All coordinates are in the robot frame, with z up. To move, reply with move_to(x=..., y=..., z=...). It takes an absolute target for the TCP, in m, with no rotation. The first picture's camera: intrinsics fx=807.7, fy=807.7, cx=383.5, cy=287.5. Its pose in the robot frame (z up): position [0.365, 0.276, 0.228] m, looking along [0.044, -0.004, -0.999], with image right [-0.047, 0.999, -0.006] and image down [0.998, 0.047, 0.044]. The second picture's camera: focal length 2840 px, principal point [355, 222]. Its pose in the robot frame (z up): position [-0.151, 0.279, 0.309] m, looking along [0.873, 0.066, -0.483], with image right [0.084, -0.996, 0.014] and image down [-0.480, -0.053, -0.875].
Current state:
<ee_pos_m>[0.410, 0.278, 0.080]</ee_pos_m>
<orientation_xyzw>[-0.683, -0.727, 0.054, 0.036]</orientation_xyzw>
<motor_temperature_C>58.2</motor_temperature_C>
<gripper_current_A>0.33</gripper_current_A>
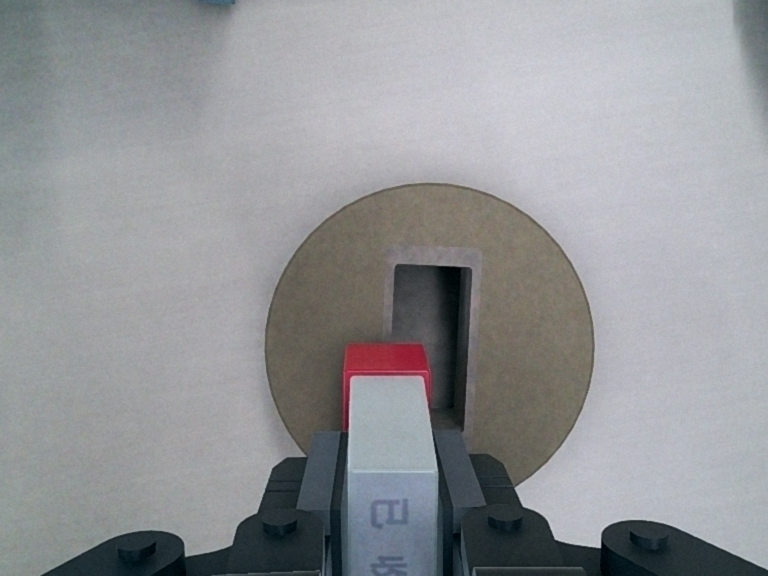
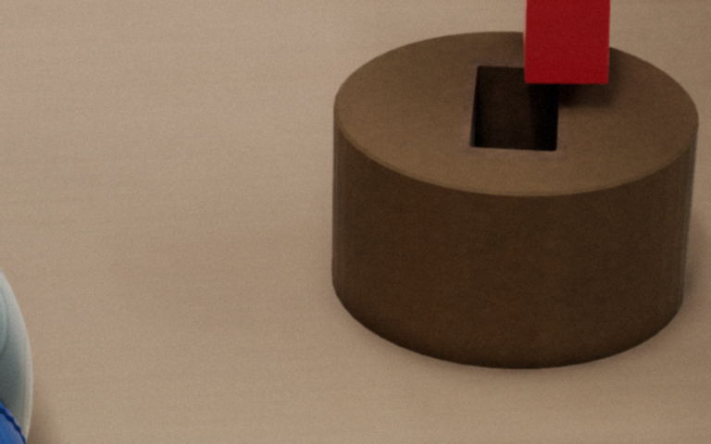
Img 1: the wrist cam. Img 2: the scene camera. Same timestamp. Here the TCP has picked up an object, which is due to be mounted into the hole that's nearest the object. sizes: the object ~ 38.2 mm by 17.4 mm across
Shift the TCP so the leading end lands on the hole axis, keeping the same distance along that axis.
move_to(x=0.393, y=0.288, z=0.080)
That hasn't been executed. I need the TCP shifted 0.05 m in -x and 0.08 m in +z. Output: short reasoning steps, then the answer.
Now at [0.410, 0.278, 0.080]
Move by [-0.050, 0.000, 0.080]
x: 0.410 - 0.050 = 0.360
y: 0.278 + 0.000 = 0.278
z: 0.080 + 0.080 = 0.160
=> move_to(x=0.360, y=0.278, z=0.160)
